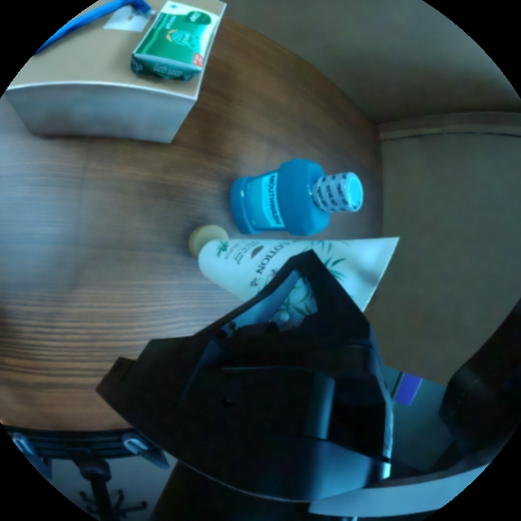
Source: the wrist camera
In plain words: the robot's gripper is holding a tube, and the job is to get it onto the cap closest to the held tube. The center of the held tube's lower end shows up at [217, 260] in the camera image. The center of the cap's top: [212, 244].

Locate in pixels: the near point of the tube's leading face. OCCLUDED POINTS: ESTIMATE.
[198, 256]

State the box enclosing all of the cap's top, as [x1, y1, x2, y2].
[193, 224, 230, 264]

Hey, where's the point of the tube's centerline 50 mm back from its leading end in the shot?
[237, 264]

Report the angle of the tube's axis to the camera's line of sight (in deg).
22.0°

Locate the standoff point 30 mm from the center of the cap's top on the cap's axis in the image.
[224, 246]

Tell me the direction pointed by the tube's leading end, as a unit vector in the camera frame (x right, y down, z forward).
[-0.54, -0.08, 0.84]

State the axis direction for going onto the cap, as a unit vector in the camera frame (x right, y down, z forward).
[-0.59, -0.11, 0.80]

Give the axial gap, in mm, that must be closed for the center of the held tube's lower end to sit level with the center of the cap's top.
Can't tell exactly from this far: roughly 0 to 22 mm. A closer look would settle it.

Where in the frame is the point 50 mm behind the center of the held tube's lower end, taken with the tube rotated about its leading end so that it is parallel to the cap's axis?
[239, 266]

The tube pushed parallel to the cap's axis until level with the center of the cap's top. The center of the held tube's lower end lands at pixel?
[215, 259]

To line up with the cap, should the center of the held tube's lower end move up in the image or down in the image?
Up

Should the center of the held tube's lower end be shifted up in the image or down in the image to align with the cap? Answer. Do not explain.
Up

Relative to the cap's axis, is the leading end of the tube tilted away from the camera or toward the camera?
Away

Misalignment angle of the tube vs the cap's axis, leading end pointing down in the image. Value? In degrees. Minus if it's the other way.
+1.6

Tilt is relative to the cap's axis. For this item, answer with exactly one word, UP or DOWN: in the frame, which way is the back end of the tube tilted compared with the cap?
UP

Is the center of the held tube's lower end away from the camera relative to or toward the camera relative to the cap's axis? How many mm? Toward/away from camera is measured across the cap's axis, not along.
Away, 7 mm
